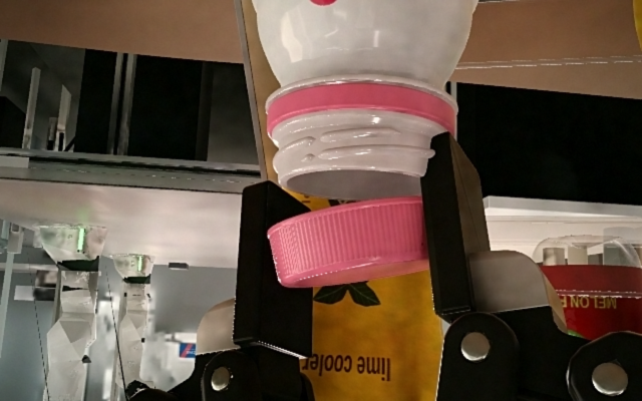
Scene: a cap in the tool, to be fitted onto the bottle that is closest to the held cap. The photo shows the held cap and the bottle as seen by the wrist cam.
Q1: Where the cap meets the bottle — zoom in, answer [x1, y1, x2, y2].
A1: [190, 101, 490, 401]
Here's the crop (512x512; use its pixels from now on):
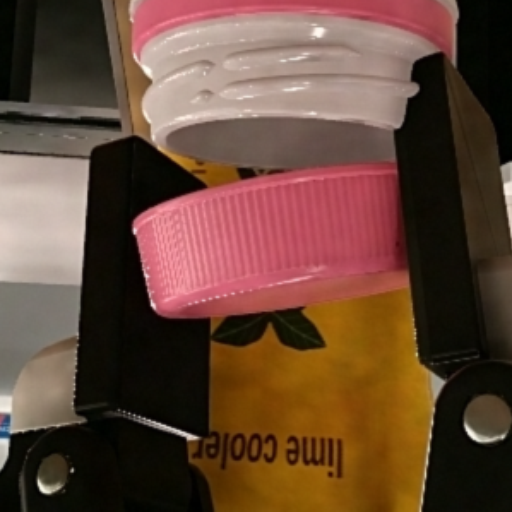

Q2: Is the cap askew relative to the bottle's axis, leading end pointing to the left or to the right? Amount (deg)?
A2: 11° left

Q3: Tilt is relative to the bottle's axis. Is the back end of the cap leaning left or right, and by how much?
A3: Right, 11°

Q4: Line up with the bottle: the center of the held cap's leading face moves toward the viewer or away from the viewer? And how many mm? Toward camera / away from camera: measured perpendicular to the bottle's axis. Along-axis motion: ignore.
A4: 5 mm toward

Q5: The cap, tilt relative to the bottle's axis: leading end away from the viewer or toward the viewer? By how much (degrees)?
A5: 1° away

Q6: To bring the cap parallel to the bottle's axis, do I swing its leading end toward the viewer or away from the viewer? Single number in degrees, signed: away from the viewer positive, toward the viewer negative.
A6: -1
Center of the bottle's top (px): (288, 146)
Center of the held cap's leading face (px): (290, 203)
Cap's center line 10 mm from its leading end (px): (303, 280)
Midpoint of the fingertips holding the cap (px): (289, 121)
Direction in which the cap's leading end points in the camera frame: [-0.14, -0.97, 0.22]
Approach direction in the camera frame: [0.04, -0.98, 0.18]
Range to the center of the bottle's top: 12.7 cm
